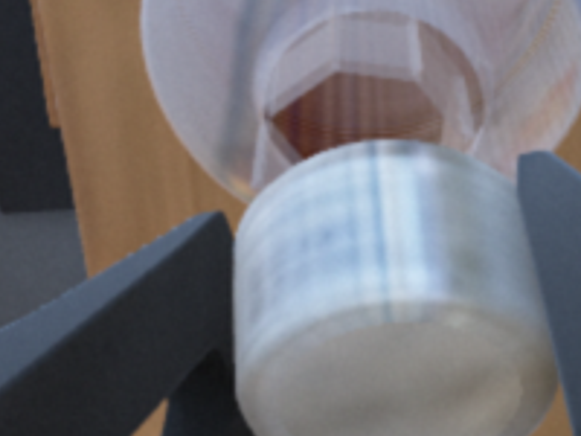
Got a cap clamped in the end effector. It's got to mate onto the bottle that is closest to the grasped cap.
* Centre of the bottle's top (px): (361, 162)
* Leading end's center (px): (384, 235)
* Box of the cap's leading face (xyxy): [245, 134, 521, 323]
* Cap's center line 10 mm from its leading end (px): (391, 316)
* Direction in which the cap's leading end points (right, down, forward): [-0.03, -0.63, 0.77]
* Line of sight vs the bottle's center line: 26.7°
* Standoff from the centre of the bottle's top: 10.6 mm
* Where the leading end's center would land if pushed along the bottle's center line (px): (381, 184)
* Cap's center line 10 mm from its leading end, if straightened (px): (386, 289)
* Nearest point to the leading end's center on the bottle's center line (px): (362, 211)

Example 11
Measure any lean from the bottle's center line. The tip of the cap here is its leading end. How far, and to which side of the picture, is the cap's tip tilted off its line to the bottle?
2.2° to the left

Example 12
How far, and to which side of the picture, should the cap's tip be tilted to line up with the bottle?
2.2° to the right

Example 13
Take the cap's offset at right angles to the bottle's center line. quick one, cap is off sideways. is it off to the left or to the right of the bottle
to the right

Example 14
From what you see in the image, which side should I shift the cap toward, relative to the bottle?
The left

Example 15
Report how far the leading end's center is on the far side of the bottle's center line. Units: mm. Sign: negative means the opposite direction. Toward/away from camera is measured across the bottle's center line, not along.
2.7

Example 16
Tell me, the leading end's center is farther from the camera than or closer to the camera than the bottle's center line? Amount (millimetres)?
2.7 mm farther

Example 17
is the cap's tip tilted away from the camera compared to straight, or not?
no

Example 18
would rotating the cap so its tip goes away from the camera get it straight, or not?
yes
